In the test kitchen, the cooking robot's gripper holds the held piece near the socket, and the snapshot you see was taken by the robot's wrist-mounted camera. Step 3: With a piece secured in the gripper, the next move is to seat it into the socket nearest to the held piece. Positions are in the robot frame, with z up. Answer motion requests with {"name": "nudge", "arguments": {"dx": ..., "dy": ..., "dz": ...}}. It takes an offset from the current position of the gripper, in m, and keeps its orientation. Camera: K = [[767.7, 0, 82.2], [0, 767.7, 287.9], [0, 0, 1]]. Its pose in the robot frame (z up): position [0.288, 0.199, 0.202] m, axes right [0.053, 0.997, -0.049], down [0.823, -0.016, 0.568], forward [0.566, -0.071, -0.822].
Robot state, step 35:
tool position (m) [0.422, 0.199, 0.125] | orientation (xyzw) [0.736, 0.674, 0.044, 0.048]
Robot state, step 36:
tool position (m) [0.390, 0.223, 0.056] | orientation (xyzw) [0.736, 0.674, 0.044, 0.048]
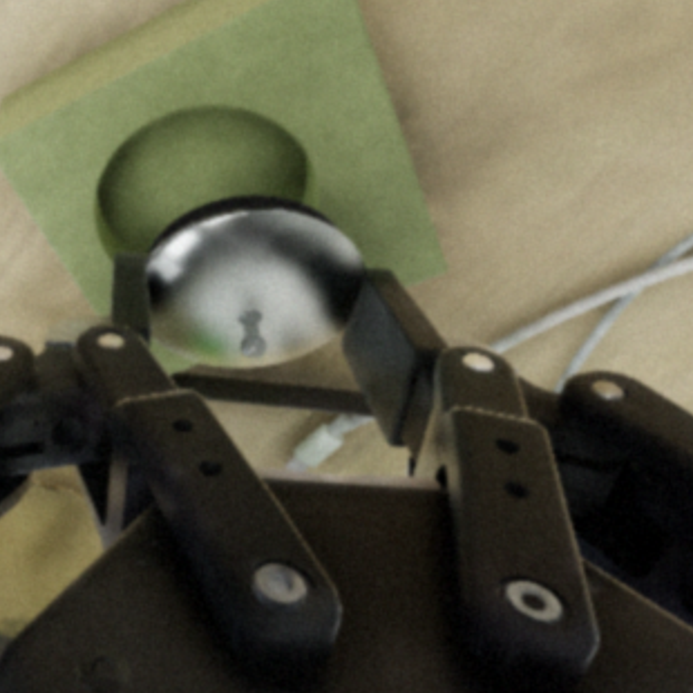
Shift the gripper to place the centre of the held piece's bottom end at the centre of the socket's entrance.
{"name": "nudge", "arguments": {"dx": -0.005, "dy": -0.007, "dz": -0.020}}
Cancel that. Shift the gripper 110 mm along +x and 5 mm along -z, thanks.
{"name": "nudge", "arguments": {"dx": 0.110, "dy": 0.000, "dz": -0.005}}
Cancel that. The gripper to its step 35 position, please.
{"name": "nudge", "arguments": {"dx": 0.032, "dy": -0.024, "dz": 0.069}}
